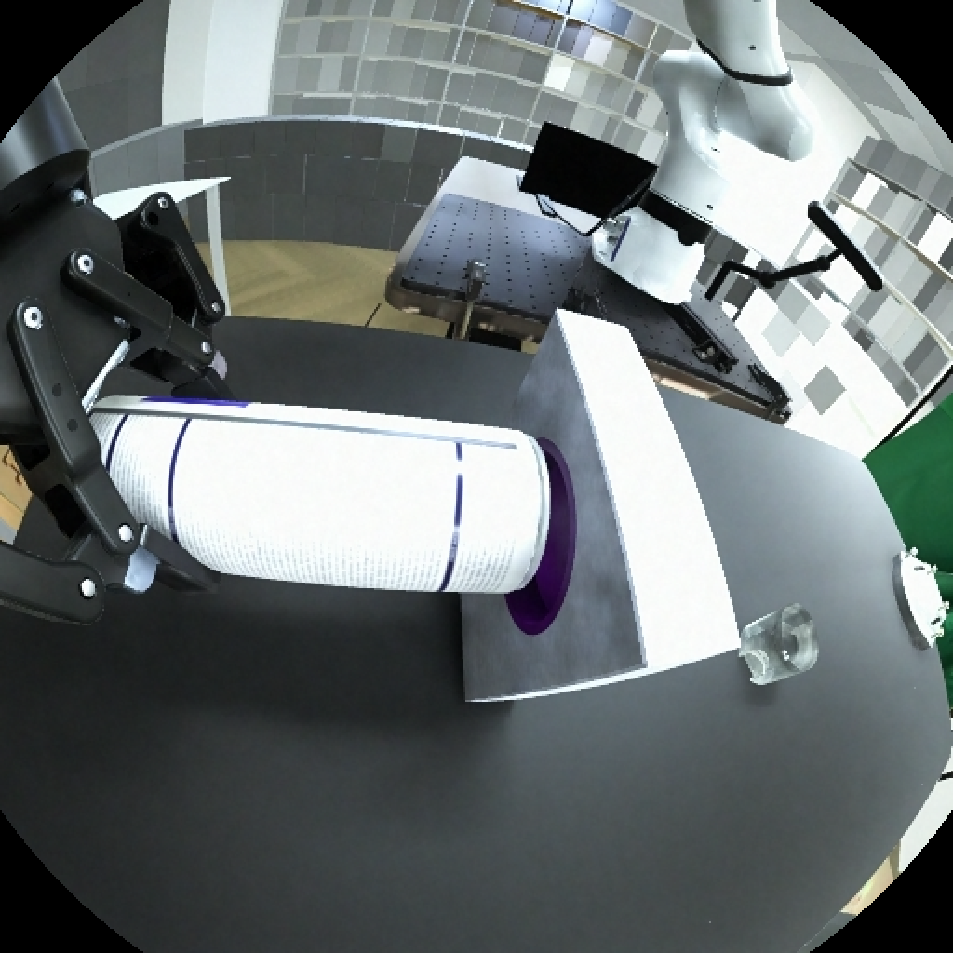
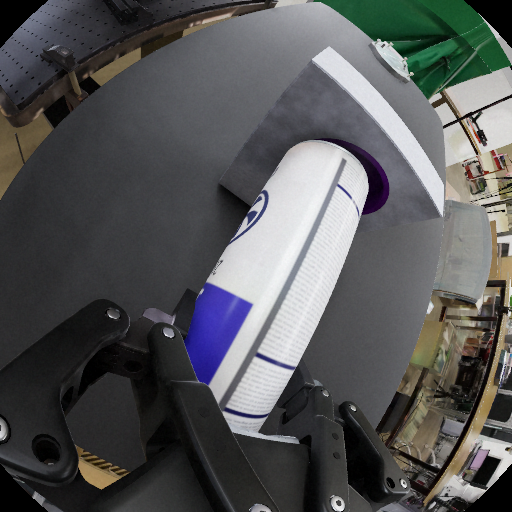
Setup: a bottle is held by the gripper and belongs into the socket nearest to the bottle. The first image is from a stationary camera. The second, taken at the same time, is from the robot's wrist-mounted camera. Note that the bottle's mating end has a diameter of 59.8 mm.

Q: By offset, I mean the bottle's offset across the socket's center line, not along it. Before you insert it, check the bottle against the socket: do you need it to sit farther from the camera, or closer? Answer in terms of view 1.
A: Closer
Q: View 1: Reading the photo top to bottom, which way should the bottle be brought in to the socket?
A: Toward the bottom
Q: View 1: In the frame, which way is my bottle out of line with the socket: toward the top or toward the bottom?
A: top
